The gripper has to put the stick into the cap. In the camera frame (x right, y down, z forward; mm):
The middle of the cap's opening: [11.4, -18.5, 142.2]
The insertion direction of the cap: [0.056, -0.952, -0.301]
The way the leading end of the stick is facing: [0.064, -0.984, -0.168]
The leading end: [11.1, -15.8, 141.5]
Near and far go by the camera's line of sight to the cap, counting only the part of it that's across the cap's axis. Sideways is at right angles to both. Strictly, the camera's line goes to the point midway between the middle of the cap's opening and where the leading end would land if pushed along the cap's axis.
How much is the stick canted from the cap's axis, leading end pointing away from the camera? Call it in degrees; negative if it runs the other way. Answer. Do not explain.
8
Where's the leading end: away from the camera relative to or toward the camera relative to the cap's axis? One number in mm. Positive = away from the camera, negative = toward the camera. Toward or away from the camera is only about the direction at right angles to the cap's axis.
-2
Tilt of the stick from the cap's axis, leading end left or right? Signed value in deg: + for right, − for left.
0
